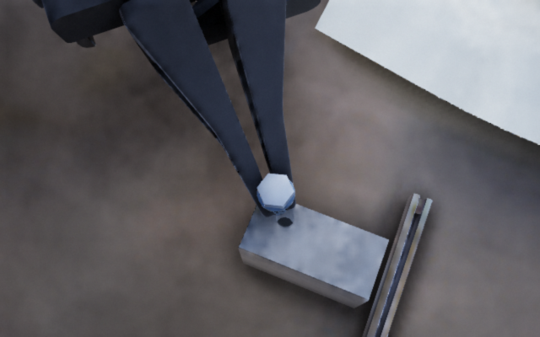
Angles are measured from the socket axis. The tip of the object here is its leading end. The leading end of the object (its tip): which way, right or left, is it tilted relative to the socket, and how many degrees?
Right, 3°
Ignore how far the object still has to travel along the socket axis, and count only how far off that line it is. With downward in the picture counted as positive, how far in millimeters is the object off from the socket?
-1.0 mm
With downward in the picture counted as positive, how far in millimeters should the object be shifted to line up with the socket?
+1.0 mm
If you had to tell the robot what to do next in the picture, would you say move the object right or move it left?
I'd say move it right.
